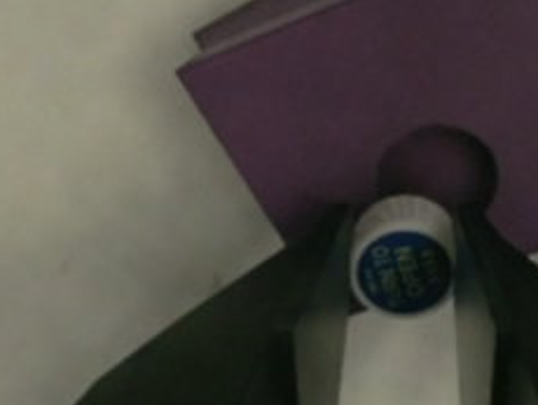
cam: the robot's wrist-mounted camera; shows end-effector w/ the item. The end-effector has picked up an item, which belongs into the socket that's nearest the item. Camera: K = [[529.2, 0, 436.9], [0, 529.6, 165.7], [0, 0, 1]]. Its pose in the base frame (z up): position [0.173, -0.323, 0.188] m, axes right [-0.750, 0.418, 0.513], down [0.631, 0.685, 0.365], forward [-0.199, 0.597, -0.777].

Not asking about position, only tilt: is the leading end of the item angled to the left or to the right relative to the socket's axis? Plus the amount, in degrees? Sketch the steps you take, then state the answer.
Leading end at [405, 243]
10 mm back along its center line: [405, 261]
If it were straight, that would be at [405, 265]
The difference has a component of 0.1 px to the right
At about 3.74 px/mm, that's 0.1 / 3.74 = 0.0 mm
Its rear end leans asin(0.0 / 10) = 0° that way
Answer: 0 degrees

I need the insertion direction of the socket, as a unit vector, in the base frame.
[-0.43, 0.21, -0.88]

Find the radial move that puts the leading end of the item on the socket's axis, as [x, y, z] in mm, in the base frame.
[-15.2, -11.4, 4.7]

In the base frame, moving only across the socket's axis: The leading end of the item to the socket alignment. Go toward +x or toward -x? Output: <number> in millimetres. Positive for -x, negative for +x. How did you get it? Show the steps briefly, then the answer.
Move to the right ≈ 9.4 mm, along [-0.78, 0.41, 0.47]
Move further from the camera ≈ -17.2 mm, along [0.46, 0.89, -0.02]
x: 9.4 × -0.78 + -17.2 × 0.46 = -15.2 mm
Answer: +15.2

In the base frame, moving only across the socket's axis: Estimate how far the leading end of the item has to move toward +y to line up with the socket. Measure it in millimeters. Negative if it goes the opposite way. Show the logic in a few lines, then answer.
Move to the right ≈ 9.4 mm, along [-0.78, 0.41, 0.47]
Move further from the camera ≈ -17.2 mm, along [0.46, 0.89, -0.02]
y: 9.4 × 0.41 + -17.2 × 0.89 = -11.5 mm
Answer: -11.5

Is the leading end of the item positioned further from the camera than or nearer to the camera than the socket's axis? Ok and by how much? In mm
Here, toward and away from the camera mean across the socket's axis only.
Further, 17.2 mm

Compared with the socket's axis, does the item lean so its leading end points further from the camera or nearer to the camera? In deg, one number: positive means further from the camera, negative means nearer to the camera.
+6

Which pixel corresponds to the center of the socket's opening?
[436, 182]

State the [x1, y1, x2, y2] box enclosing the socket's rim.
[375, 125, 498, 233]

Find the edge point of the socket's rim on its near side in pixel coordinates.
[435, 124]

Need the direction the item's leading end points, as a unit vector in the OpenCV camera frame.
[-0.05, -0.35, 0.93]

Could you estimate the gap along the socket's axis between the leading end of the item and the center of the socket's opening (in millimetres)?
4.1 mm

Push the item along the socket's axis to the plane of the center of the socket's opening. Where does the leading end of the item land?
[405, 235]
